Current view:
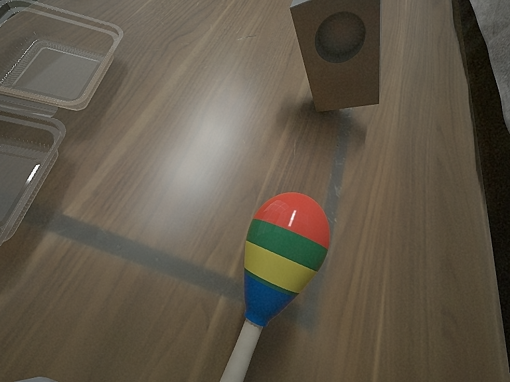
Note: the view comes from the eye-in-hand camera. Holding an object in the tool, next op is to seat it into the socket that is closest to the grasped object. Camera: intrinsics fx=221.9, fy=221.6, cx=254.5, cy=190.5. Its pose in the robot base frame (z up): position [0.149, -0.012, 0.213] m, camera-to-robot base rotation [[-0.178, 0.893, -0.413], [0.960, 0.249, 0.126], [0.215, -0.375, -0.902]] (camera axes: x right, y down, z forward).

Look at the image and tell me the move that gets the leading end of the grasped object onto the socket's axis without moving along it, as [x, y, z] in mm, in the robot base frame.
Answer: [-0.5, -3.9, 3.8]
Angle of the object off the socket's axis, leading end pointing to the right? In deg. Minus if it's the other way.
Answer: 7
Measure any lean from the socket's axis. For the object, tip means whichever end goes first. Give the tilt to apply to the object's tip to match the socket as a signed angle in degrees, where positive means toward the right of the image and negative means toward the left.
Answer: -7°
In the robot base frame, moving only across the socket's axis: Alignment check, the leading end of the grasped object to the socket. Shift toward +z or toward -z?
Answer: +z
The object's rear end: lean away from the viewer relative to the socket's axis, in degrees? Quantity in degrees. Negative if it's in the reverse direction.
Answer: 12
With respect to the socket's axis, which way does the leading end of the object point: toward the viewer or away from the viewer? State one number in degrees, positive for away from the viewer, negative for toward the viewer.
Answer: -12
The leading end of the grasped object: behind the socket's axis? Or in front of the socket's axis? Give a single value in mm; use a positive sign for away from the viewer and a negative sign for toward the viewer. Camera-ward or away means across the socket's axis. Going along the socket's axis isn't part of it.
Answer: 4.8
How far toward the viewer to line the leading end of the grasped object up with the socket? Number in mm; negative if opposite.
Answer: 4.8
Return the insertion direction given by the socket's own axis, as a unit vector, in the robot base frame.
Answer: [-0.99, 0.13, 0.00]
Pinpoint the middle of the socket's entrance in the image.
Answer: [339, 39]
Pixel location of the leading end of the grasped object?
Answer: [303, 195]
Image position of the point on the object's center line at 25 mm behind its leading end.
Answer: [291, 226]
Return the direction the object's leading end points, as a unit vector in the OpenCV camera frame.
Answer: [0.40, -0.89, 0.21]
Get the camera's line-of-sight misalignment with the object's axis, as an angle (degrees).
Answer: 74°
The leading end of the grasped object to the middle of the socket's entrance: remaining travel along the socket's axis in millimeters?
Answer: 201.3 mm
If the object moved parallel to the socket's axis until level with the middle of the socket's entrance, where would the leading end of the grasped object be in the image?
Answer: [340, 44]
